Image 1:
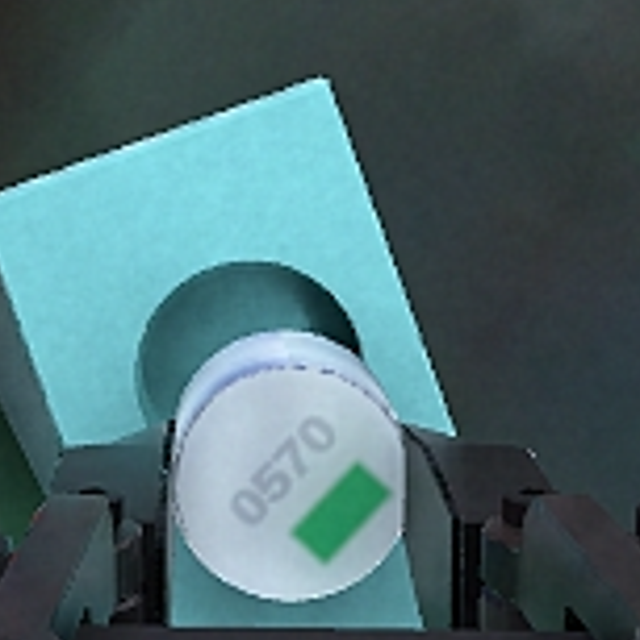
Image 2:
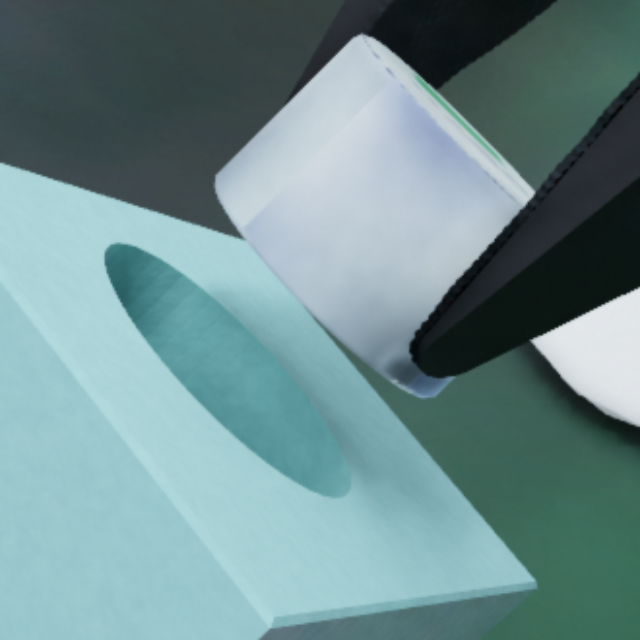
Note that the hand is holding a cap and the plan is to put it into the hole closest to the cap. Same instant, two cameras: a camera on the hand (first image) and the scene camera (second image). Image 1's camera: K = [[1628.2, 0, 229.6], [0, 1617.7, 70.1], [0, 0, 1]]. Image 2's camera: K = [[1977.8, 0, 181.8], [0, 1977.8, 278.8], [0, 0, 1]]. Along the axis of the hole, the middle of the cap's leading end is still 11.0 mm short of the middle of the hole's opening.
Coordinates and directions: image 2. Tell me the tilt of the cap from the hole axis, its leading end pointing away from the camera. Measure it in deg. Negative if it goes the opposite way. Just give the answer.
-1
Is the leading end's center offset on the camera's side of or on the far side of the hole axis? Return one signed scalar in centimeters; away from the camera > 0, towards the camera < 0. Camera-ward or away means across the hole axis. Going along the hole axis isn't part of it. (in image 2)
0.88
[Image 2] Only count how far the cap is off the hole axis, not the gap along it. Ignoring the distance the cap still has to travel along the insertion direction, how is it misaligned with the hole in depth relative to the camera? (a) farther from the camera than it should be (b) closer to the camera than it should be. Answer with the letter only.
a
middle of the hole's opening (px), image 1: (250, 374)
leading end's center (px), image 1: (284, 441)
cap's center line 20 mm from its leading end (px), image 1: (289, 479)
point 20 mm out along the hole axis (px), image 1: (249, 403)
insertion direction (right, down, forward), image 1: [0.01, -0.01, 1.00]
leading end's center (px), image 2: (323, 286)
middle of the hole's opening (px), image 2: (229, 367)
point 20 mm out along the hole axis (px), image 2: (371, 231)
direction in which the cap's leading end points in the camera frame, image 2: [-0.69, 0.69, 0.22]
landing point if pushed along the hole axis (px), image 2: (249, 358)
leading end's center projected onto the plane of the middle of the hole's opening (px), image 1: (282, 423)
